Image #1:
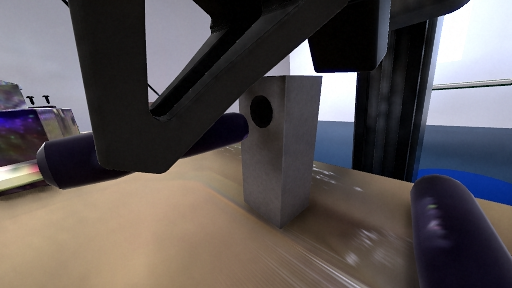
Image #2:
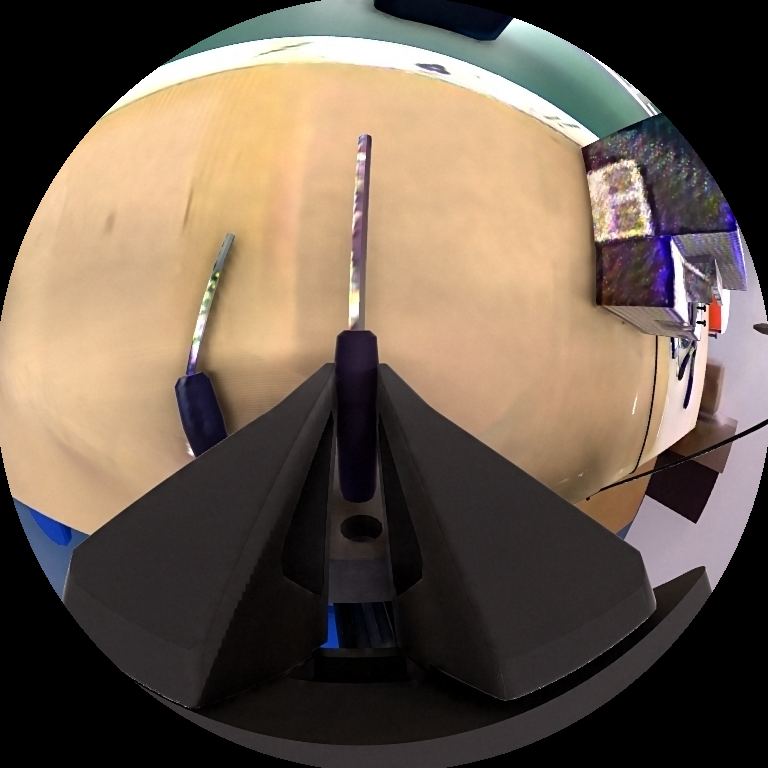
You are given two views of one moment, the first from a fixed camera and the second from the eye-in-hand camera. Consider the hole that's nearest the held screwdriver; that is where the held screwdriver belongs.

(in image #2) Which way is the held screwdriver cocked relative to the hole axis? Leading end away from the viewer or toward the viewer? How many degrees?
Toward, 0.7°

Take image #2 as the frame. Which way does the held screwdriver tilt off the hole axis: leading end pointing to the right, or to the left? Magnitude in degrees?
Left, 0.3°

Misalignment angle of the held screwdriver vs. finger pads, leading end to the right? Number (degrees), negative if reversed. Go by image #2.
+0.1

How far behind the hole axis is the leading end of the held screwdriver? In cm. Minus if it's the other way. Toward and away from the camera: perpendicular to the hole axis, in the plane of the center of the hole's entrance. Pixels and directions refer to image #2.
+0.45

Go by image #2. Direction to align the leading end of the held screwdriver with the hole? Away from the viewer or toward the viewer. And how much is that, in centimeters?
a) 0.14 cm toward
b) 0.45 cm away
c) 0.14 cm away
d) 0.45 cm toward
d
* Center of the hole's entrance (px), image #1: [260, 112]
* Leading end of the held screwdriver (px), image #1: [242, 126]
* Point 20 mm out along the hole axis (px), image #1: [223, 118]
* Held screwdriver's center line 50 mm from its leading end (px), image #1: [83, 163]
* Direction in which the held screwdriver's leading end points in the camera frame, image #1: [0.74, -0.25, 0.62]
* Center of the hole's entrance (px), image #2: [361, 527]
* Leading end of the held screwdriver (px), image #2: [358, 495]
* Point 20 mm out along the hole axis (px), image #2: [359, 482]
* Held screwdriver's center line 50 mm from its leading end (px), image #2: [356, 350]
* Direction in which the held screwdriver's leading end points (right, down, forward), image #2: [-0.02, 0.98, 0.18]
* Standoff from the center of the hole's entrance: 1.14 cm
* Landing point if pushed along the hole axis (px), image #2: [359, 519]
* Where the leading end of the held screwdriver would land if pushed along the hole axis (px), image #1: [261, 121]

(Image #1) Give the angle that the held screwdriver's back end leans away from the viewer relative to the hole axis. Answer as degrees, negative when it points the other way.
+0.5
